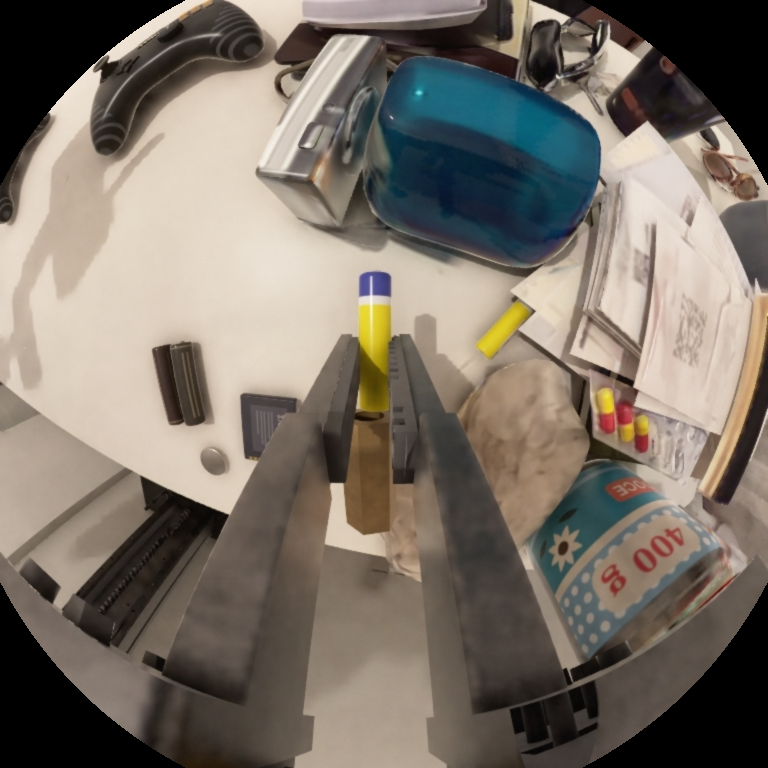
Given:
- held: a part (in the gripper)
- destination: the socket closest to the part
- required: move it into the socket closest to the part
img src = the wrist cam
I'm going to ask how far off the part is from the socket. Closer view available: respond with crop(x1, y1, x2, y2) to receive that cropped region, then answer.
crop(270, 270, 470, 470)
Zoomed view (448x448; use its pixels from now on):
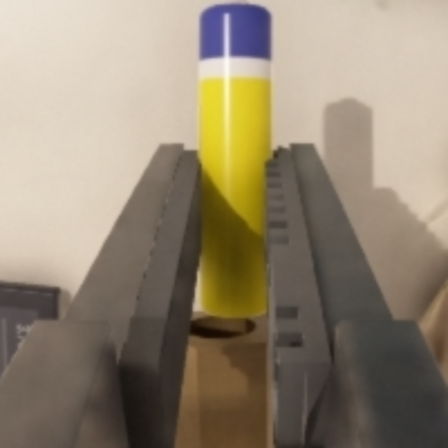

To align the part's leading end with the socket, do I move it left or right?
Left

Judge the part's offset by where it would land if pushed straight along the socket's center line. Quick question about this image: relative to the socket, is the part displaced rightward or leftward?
It's displaced rightward.

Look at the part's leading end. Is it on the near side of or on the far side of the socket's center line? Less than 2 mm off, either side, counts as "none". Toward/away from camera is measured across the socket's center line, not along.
Near side

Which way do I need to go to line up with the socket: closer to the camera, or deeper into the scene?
Deeper into the scene.

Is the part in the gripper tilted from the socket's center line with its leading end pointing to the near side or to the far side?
Near side
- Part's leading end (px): (235, 311)
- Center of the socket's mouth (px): (219, 326)
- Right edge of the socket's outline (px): (256, 325)
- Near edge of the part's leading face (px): (236, 320)
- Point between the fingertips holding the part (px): (236, 184)
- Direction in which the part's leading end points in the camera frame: [0.00, 0.99, 0.15]
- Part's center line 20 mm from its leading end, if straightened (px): (232, 172)
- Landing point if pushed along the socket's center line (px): (236, 334)
